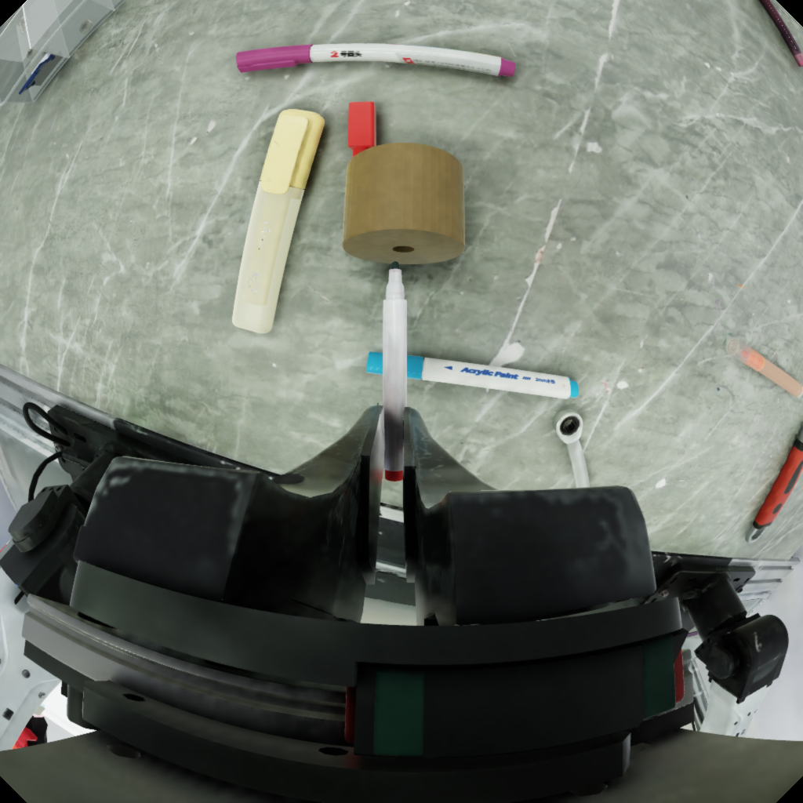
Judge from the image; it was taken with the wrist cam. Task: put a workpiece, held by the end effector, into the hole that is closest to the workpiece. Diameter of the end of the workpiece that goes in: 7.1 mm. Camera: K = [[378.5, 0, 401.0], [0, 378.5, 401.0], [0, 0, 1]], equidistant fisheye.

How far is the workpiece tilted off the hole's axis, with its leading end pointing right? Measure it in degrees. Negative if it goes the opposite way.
-1
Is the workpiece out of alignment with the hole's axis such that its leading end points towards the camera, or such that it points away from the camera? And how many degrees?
1 deg towards
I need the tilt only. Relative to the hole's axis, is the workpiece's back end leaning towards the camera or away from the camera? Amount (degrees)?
1 deg away
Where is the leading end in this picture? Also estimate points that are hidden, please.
(395, 261)
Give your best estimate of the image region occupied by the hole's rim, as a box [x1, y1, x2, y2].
[392, 246, 414, 252]
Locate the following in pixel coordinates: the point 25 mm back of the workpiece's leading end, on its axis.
(394, 324)
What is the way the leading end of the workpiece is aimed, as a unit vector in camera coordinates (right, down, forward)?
[0.00, -0.99, -0.12]
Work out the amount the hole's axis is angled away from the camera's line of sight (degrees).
73
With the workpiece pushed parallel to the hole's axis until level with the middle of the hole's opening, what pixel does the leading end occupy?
(395, 247)
